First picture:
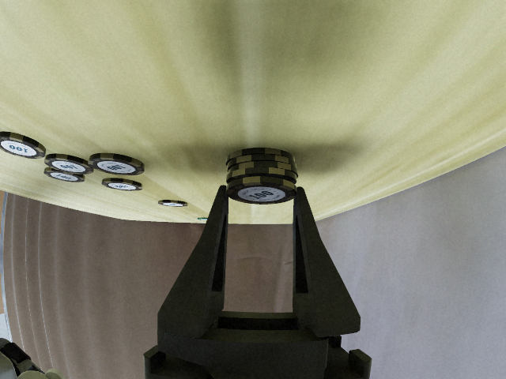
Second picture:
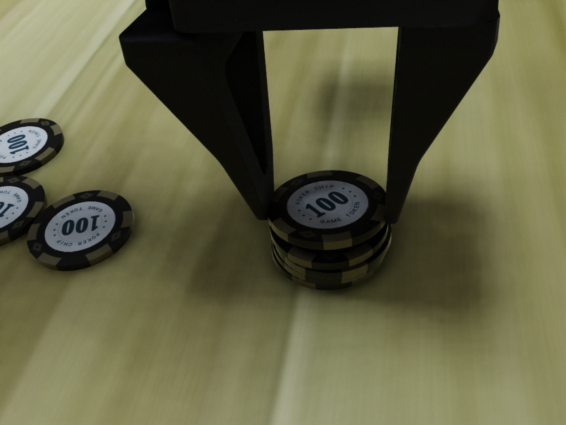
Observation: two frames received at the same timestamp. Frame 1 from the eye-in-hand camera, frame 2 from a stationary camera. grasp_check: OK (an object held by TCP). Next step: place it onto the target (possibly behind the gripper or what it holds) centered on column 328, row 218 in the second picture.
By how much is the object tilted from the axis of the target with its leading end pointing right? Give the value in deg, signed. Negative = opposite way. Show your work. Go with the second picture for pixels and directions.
Leading end at (327, 211)
10 mm back along its center line: (326, 186)
If it were straight, that would be at (326, 188)
The difference has a component of 0.1 px left
At about 3.1 px/mm, that's 0.1 / 3.1 = 0.0 mm
Its back end leans asin(0.0 / 10) = 0° that way
Final answer: 0
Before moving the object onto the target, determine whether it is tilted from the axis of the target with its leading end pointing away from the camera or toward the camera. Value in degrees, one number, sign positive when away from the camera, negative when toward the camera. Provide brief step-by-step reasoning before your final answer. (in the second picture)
Leading end at (327, 211)
10 mm back along its center line: (326, 186)
If it were straight, that would be at (326, 188)
The difference has a component of 2.6 px away from the camera
At about 2.06 px/mm, that's 2.6 / 2.06 = 1.3 mm
Its back end leans asin(1.3 / 10) = 7° that way, so its leading end points toward the camera
Final answer: -7
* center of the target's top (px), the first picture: (261, 183)
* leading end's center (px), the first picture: (261, 189)
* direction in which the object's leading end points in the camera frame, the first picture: [0.03, -0.94, 0.33]
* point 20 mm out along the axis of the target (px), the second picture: (325, 173)
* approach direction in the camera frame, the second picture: [0.10, 0.72, 0.69]
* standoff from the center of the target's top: 3.7 mm
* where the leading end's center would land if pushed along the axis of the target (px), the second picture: (328, 218)
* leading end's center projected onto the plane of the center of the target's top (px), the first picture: (261, 183)
